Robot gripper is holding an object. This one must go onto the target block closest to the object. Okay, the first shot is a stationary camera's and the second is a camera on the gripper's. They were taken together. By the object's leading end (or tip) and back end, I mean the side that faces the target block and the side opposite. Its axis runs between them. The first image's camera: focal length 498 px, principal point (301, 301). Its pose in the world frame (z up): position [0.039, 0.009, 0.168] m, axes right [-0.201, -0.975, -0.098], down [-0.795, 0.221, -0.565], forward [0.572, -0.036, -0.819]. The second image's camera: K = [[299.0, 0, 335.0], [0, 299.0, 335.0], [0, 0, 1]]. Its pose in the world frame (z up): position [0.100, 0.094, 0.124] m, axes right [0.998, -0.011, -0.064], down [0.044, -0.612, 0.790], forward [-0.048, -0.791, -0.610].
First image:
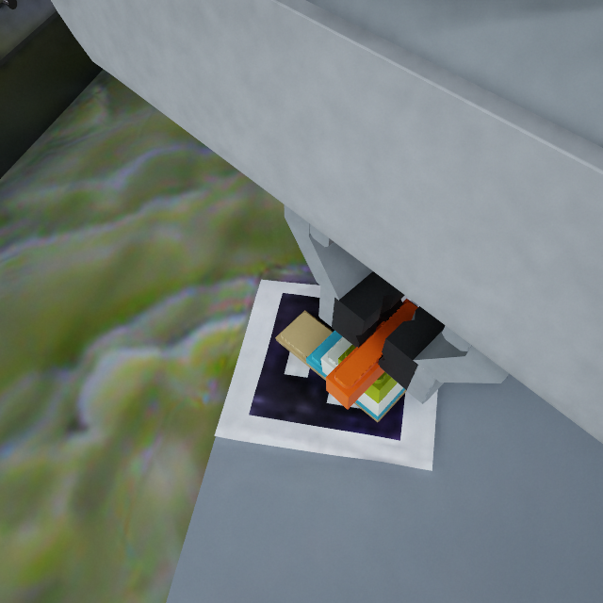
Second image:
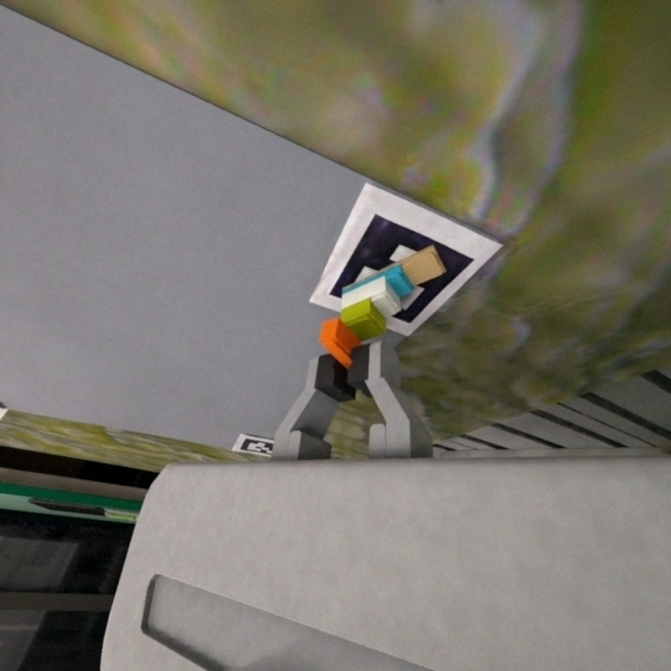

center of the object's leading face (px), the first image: (376, 360)
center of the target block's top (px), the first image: (375, 353)
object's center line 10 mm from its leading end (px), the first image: (379, 344)
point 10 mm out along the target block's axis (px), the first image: (376, 335)
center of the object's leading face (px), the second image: (350, 341)
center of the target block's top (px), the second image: (363, 331)
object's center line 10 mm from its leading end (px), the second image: (347, 360)
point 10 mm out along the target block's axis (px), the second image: (363, 349)
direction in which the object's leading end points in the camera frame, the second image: [0.15, -0.80, 0.59]
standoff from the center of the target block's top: 7.1 mm
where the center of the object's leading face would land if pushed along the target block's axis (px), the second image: (351, 328)
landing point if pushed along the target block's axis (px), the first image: (375, 371)
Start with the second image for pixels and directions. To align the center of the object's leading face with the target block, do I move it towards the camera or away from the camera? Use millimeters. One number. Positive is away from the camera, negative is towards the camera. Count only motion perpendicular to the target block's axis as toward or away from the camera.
+1.8
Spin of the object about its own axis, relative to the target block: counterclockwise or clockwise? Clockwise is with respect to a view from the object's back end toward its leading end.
clockwise
